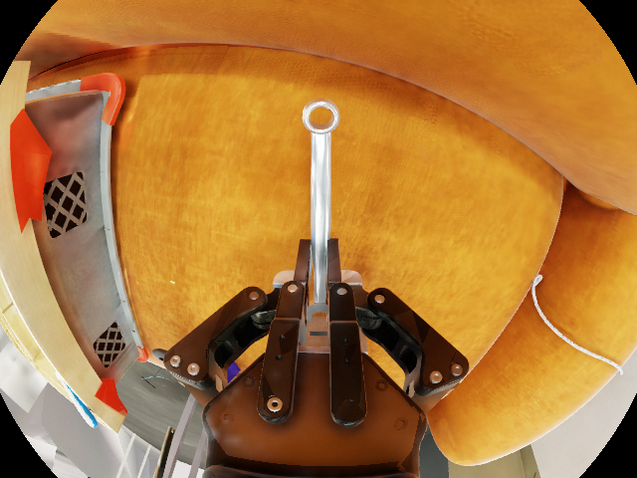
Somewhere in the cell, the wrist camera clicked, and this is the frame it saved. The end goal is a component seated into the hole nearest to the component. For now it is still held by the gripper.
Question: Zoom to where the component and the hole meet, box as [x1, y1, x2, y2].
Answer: [210, 170, 430, 390]
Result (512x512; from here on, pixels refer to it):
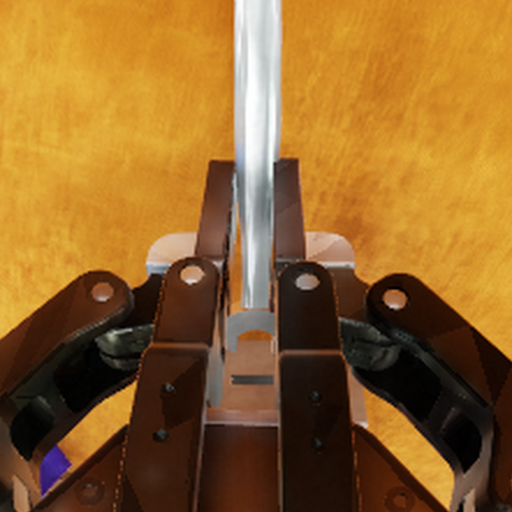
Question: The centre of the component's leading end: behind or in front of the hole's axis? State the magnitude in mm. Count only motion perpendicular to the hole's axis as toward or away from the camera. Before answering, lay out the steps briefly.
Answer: Leading end at x=256, y=349, hole at x=266, y=380
Gap along the axis ≈ 29.2 mm
Pushed straight in, it lands at x=257, y=397
Its miss has a component of 17.4 px toward the viewer
Scale that way ≈ 1.86 px/mm
Offset = 17.4 / 1.86 = 9.4 mm
Answer: 9.4 mm in front
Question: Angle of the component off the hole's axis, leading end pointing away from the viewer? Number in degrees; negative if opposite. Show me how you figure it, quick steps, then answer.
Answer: If it were straight, the component would be seen about 43° from end-on
It's seen about 34° from end-on
Its rear end leans 43 - 34 = 9° toward the viewer, so its leading end points away from the viewer
Answer: 9
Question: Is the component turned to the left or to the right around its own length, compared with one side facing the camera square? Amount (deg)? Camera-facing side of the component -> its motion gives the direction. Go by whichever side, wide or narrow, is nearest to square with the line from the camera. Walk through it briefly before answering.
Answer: Across its leading end, its midline runs from x=233, y=350 to x=278, y=349
Square to the camera, that would run from x=233, y=349 to x=278, y=349
So it's rolled about 2° to the right
Answer: 2 degrees right
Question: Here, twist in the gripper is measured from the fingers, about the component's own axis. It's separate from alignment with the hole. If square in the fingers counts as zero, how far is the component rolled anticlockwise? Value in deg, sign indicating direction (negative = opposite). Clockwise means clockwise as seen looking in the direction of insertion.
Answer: 3
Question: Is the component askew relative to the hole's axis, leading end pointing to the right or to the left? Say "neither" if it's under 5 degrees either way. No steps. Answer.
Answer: neither
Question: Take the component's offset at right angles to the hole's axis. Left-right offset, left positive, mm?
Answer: 3.7 mm
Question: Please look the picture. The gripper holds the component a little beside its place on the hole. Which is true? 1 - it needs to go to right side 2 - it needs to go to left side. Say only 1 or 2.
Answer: 1
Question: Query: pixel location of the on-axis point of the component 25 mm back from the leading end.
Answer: x=256, y=307
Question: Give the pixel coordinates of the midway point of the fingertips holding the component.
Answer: x=257, y=188
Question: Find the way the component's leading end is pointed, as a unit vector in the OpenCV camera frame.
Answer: [0.00, 0.81, 0.59]
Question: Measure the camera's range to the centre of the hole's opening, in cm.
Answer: 24.1 cm
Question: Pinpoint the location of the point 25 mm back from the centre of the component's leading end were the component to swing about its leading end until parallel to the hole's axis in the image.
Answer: x=254, y=300
